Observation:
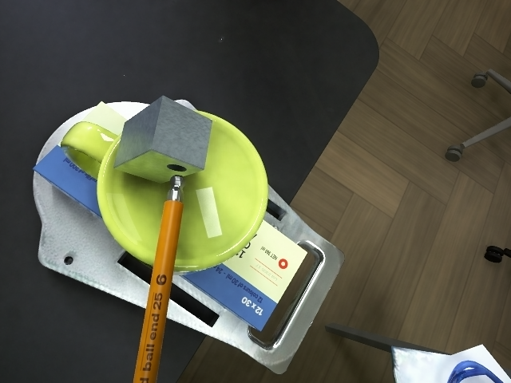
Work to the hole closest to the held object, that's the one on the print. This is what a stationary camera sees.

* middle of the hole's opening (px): (176, 167)
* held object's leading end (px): (178, 176)
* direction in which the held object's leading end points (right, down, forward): [0.07, -0.93, 0.35]
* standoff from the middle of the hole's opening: 3 mm
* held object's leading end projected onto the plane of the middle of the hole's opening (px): (180, 169)
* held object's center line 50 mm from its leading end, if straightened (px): (154, 302)
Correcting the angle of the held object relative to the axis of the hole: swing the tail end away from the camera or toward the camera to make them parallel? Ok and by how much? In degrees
away, 5 deg
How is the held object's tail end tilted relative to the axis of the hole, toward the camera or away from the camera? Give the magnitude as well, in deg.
toward, 5 deg
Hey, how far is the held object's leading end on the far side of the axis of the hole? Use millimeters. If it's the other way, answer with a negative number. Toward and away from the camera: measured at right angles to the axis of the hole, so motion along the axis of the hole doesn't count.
1
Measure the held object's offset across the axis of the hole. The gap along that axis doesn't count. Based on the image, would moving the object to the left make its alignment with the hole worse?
No
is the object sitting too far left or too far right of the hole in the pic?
too far right
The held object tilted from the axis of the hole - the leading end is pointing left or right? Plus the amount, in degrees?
left, 1 deg
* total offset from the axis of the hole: 2 mm
